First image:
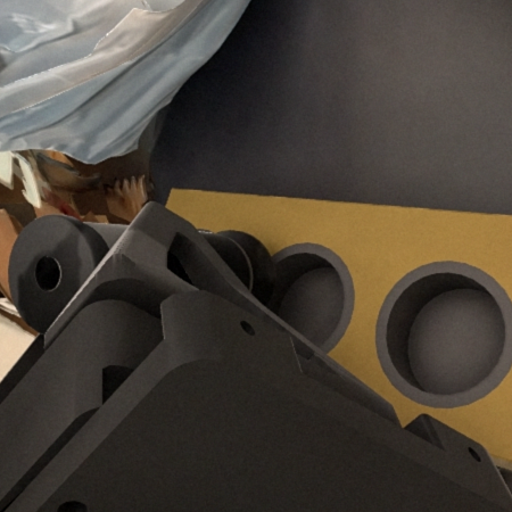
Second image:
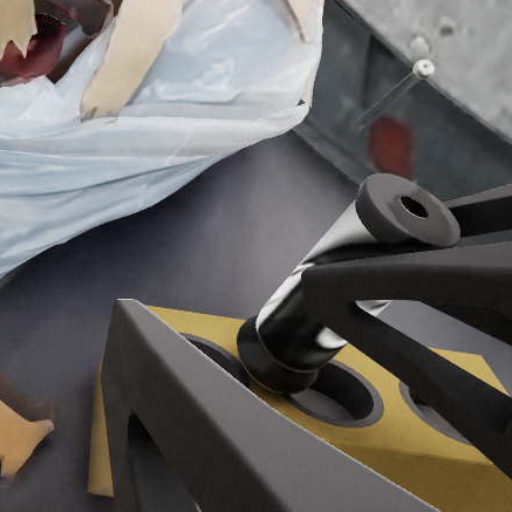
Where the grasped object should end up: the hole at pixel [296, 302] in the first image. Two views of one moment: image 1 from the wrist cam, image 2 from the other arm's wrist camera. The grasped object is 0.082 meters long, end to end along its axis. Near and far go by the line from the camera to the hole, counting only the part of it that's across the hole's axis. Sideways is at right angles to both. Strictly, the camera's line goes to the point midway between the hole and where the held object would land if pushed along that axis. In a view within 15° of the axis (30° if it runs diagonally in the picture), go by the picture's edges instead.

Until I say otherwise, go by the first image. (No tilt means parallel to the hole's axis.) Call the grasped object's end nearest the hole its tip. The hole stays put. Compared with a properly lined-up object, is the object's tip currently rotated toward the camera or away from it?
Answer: The tip is rotated 12° away from the camera.
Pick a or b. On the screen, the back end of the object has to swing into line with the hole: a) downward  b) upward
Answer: b
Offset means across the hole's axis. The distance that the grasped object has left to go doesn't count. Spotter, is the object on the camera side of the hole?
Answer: No
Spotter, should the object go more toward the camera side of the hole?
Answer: Yes
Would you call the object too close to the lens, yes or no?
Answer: No
